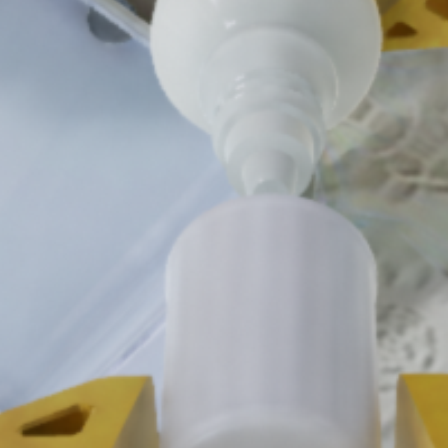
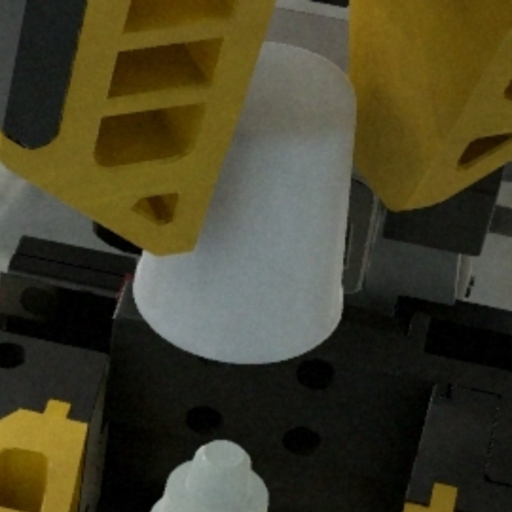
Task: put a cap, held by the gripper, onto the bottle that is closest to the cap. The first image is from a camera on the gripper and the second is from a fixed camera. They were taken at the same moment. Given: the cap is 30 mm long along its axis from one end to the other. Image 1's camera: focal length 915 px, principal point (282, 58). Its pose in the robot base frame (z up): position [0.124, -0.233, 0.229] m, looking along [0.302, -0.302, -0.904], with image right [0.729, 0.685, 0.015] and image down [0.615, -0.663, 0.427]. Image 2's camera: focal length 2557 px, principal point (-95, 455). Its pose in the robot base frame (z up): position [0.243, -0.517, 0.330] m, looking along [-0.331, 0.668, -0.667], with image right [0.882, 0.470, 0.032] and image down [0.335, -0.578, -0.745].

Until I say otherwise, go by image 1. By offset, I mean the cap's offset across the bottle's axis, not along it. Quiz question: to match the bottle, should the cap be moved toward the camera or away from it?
Away from it

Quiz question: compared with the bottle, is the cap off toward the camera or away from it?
Toward it
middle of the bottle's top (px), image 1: (270, 194)
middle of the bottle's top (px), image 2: (223, 453)
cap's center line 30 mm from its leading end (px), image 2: (267, 87)
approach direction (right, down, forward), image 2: [-0.03, 0.74, 0.67]
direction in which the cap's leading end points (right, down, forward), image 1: [-0.01, -0.43, 0.90]
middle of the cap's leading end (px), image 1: (271, 278)
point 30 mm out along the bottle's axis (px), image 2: (253, 260)
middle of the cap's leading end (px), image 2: (237, 298)

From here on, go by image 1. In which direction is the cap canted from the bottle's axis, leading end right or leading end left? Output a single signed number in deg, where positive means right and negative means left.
0

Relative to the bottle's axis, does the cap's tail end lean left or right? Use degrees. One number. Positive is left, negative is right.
0

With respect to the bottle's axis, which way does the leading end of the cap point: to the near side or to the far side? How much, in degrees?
0°
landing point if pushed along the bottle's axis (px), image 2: (215, 438)
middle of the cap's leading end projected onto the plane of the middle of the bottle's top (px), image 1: (270, 176)
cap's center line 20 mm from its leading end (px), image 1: (270, 410)
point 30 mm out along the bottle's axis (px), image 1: (271, 345)

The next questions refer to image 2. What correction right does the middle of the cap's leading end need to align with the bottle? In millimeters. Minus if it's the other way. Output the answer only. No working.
1.3

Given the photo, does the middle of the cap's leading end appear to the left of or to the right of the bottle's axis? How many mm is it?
left, 1.3 mm
